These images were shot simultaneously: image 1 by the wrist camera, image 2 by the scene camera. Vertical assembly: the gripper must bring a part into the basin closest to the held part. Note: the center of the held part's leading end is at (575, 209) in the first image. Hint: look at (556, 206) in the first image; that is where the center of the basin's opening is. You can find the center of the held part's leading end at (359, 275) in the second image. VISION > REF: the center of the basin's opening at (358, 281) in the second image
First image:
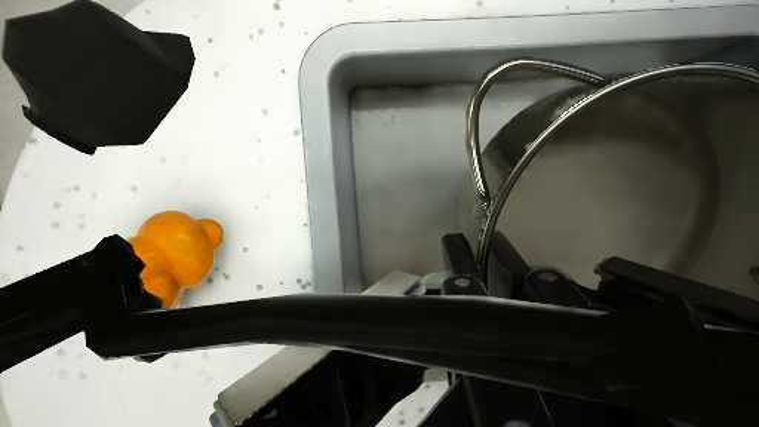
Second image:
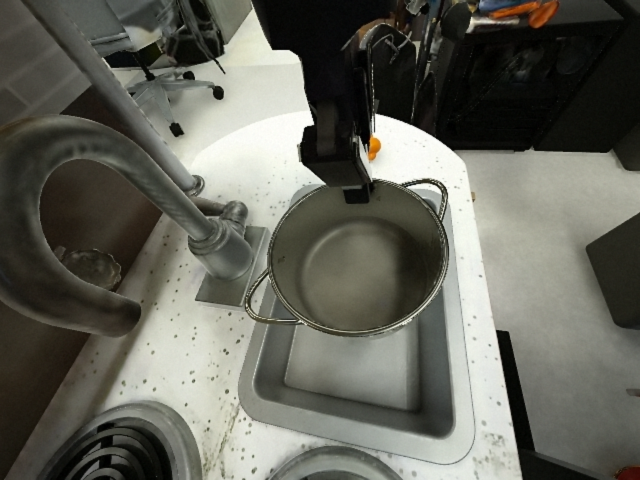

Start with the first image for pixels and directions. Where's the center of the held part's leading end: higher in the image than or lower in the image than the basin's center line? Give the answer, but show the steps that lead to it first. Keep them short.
Leading end at (575, 209), basin at (556, 206)
Gap along the axis ≈ 16.5 mm
Pushed straight in, it lands at (559, 204)
Its miss has a component of 2.6 px toward the top of the picture
Scale that way ≈ 1.96 px/mm
Offset = 2.6 / 1.96 = 1.3 mm
Final answer: higher

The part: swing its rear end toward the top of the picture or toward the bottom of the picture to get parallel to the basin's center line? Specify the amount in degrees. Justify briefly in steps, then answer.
Leading end at (575, 209)
50 mm back along its center line: (641, 247)
If it were straight, that would be at (643, 232)
The difference has a component of 14.9 px toward the bottom of the picture
At about 2.73 px/mm, that's 14.9 / 2.73 = 5.5 mm
Its rear end leans asin(5.5 / 50) = 6° that way, so its leading end points toward the top of the picture
Final answer: 6° up

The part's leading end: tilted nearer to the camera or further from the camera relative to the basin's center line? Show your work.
If it were straight, the part would be seen about 29° from end-on
It's seen about 32° from end-on
Its rear end leans 32 - 29 = 3° further from the camera, so its leading end points nearer to the camera
Final answer: nearer

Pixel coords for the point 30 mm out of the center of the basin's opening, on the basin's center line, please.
(587, 217)

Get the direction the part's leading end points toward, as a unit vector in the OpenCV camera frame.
[-0.07, -0.29, 0.95]

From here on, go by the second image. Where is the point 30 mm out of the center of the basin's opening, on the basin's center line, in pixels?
(358, 268)

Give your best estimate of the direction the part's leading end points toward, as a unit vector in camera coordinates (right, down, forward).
[0.23, 0.52, 0.82]

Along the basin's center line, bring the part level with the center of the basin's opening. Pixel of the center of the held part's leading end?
(359, 282)
